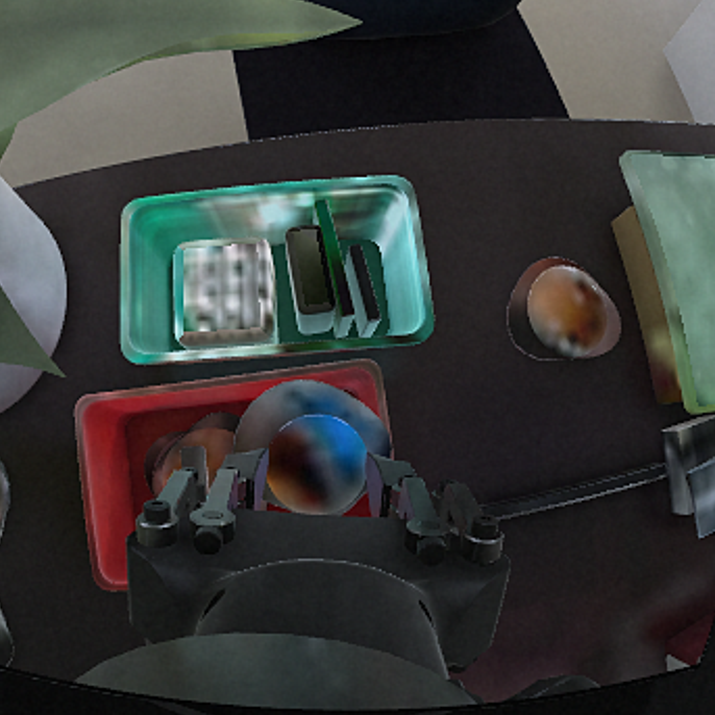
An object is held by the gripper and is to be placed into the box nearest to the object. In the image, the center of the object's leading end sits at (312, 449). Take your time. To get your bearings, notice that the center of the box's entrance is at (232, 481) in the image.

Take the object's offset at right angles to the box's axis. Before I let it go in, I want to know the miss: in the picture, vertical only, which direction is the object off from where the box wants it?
Up
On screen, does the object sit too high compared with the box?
Yes
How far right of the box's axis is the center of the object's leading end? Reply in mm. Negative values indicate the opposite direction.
35.7
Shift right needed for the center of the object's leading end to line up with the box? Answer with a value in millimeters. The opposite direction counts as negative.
-35.7
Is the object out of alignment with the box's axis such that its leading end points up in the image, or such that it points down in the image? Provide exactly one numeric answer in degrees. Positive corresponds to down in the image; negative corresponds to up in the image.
-8
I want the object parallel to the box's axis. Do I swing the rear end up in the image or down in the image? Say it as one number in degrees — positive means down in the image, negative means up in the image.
-8
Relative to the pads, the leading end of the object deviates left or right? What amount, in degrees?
Unclear from this view: probably between 28° left and 14° right. I'd look again from closer, or from another side.
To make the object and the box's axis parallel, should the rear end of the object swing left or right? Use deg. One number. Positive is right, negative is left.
1
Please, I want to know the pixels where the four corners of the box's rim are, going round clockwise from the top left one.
(79, 402), (373, 364), (398, 556), (100, 584)
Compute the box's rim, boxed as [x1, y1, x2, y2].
[79, 364, 398, 584]
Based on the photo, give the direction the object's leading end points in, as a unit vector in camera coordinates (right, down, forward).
[0.09, 0.05, 0.99]
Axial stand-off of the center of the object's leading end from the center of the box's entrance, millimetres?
Unclear when looking along the axis: roughly 0 to 13 mm. A look from the side would settle it.
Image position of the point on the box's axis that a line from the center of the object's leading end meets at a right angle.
(230, 482)
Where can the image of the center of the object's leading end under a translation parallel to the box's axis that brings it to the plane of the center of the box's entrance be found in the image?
(312, 449)
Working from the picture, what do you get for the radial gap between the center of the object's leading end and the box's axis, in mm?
38.5
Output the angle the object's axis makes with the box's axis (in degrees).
8
